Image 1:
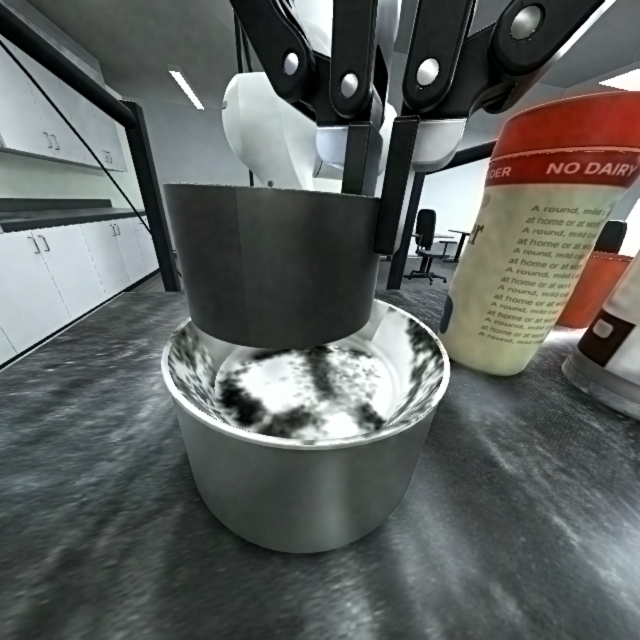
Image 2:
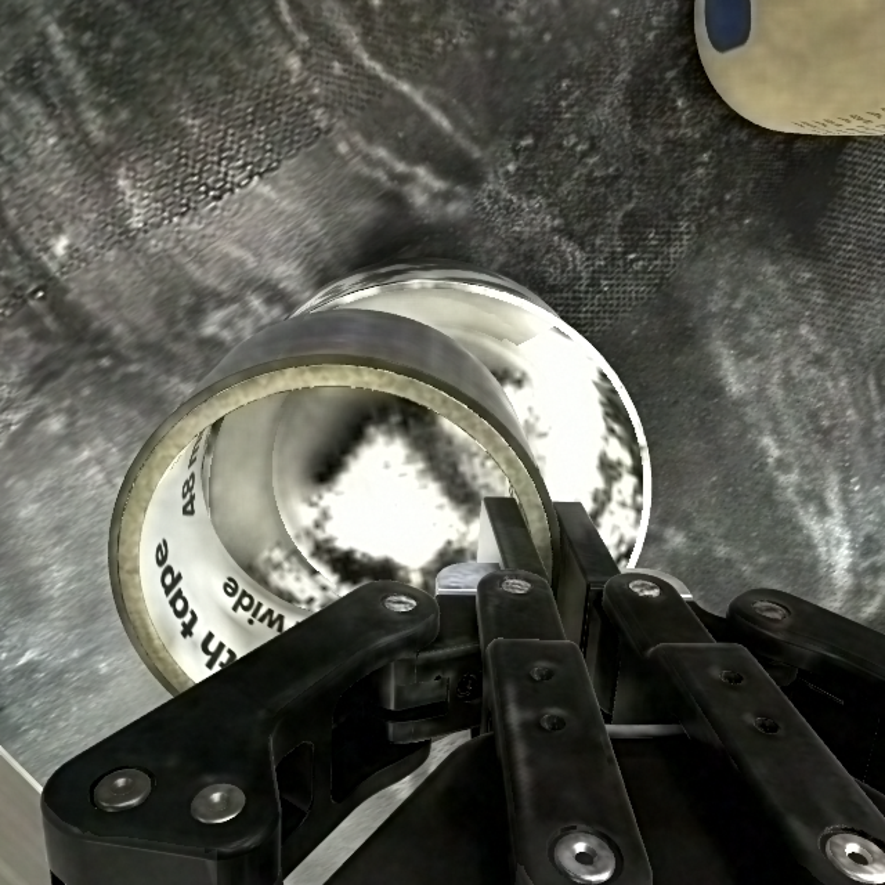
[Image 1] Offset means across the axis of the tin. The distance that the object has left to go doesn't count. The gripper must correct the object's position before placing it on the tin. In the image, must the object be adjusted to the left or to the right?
To the right
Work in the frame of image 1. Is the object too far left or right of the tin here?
left
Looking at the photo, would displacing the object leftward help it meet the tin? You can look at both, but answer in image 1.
No
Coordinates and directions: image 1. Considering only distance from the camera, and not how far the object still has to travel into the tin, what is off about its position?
It is too far from the camera
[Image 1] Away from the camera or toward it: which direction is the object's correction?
Toward the camera.
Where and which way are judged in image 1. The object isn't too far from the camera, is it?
Yes, it is.
